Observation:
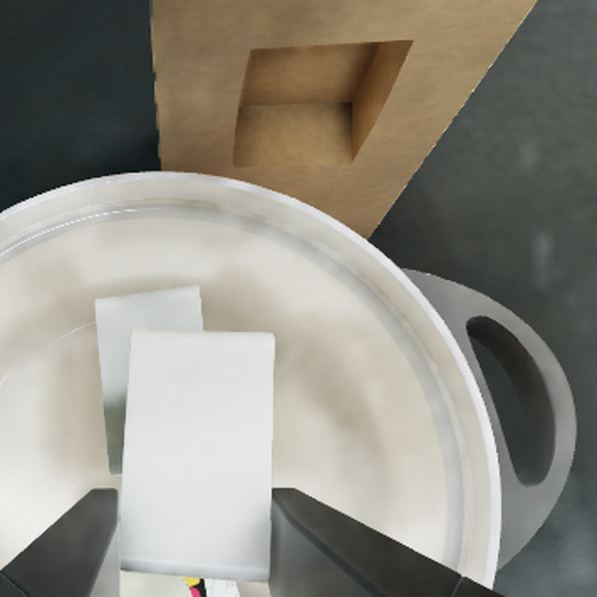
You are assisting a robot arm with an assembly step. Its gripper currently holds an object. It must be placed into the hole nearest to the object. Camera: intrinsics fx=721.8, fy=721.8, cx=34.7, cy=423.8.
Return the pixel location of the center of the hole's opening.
[307, 114]
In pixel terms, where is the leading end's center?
[195, 361]
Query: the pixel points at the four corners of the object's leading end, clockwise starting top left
[131, 325], [275, 328], [245, 390], [137, 386]
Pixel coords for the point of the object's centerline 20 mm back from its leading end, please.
[190, 475]
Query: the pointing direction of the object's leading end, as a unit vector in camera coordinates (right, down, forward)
[0.08, -0.98, 0.19]
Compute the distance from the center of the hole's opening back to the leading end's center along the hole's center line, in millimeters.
41.7
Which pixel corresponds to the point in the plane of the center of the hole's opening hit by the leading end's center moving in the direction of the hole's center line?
[204, 133]
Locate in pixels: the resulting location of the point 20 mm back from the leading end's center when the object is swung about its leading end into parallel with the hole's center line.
[190, 476]
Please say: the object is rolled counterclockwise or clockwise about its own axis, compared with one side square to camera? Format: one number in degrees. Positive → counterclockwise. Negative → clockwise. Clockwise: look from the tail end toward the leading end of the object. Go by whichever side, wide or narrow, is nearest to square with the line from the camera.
-2.3
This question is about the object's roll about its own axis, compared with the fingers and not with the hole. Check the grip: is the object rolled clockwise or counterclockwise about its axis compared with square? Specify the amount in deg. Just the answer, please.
2.8 deg counterclockwise
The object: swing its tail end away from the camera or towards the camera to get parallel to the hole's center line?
Away
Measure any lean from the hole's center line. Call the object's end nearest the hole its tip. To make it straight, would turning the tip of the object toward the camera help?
Yes
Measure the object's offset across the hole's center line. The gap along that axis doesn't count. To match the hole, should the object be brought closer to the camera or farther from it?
Closer
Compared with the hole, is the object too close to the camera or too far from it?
Too far
